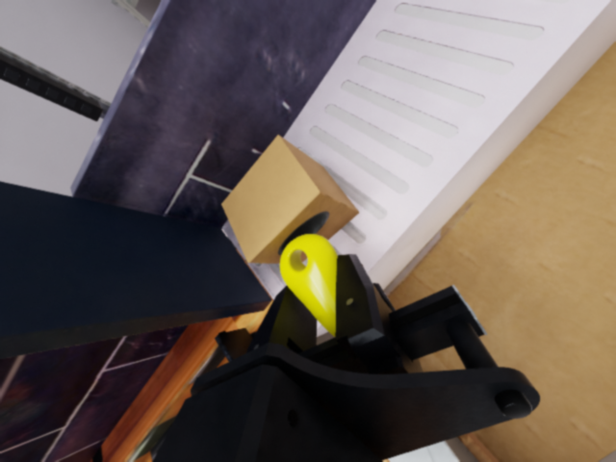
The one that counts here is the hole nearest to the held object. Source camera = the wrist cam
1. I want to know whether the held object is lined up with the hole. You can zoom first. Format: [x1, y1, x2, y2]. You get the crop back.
[240, 180, 400, 340]
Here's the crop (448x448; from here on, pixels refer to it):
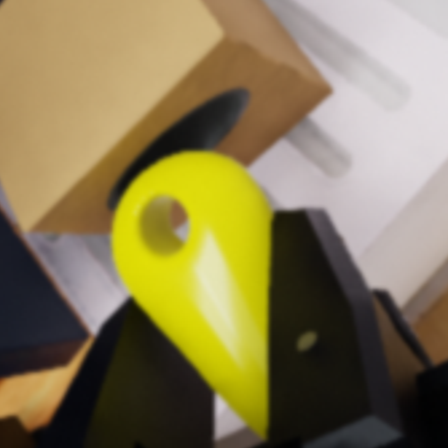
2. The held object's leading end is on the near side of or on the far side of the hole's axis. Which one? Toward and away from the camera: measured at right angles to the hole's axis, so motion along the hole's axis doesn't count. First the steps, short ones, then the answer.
Leading end at (148, 170), hole at (176, 153)
Gap along the axis ≈ 3.6 mm
Pushed straight in, it lands at (140, 155)
Its miss has a component of 17.1 px to the near side
Scale that way ≈ 2.3 px/mm
Offset = 17.1 / 2.3 = 7.4 mm
=> Near side
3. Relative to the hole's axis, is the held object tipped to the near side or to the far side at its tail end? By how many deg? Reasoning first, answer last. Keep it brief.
If it were straight, the held object would be seen about 64° from end-on
It's seen about 75° from end-on
Its tail end leans 75 - 64 = 11° to the far side, so its leading end points to the near side
=> 11° to the far side
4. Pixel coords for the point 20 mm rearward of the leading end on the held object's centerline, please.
(206, 262)
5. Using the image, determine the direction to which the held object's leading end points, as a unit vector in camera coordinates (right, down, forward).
[-0.53, -0.81, 0.26]
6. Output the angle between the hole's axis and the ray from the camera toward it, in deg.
64
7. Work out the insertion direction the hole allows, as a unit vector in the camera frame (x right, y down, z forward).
[-0.48, -0.76, 0.44]
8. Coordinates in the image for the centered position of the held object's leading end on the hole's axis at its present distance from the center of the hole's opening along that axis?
(185, 167)
